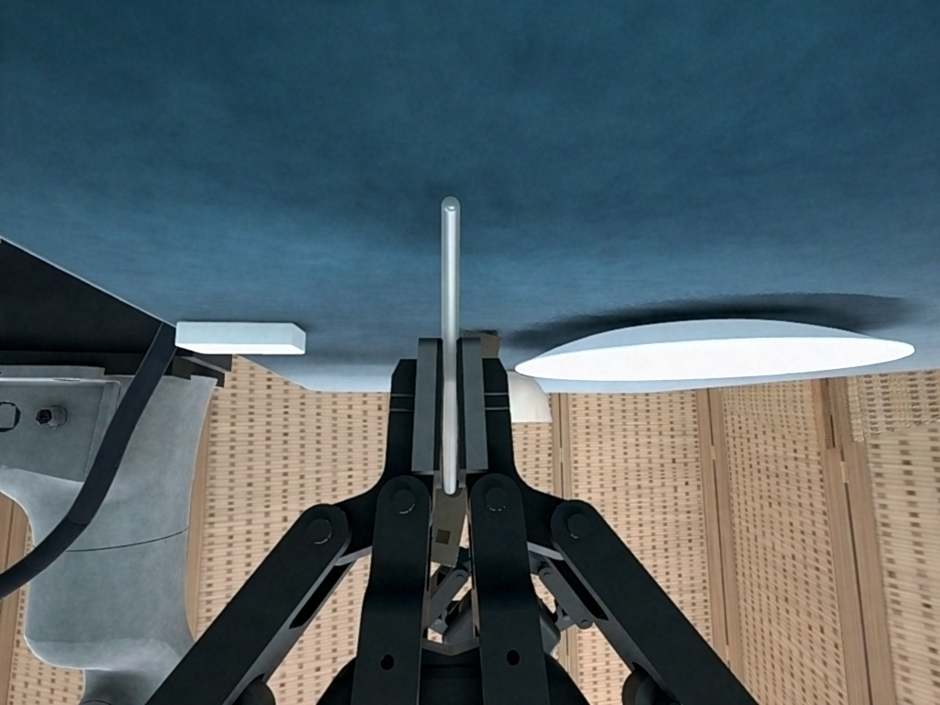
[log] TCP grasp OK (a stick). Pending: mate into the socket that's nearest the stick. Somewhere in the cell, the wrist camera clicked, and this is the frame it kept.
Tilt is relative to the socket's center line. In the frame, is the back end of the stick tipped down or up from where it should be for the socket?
up
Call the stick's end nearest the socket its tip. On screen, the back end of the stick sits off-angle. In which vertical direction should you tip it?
Down
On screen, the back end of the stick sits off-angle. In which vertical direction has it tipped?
Up
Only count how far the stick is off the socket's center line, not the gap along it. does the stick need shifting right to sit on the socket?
yes
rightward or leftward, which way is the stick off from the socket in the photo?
leftward
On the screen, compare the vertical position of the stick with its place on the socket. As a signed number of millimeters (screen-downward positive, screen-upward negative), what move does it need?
+1.7 mm
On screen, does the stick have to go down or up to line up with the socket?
Down
